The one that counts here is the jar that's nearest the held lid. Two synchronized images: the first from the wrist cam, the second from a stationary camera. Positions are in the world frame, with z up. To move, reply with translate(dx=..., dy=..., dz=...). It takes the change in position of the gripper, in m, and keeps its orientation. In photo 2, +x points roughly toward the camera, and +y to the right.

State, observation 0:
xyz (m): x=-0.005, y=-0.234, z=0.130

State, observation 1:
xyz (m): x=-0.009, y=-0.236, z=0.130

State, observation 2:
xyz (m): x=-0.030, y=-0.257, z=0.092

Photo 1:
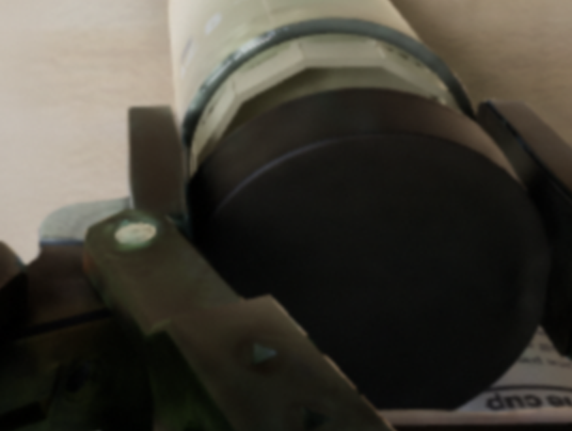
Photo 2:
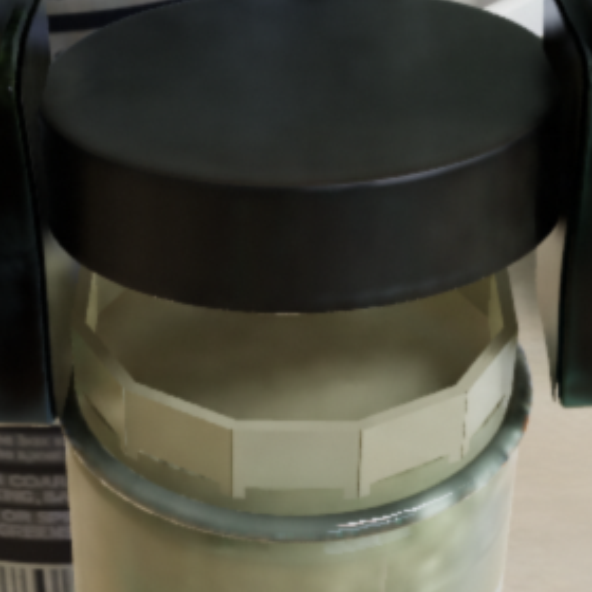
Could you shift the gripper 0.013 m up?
translate(dx=0.000, dy=0.000, dz=0.013)
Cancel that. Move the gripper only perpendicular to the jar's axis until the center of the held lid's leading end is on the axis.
translate(dx=0.003, dy=-0.001, dz=0.000)
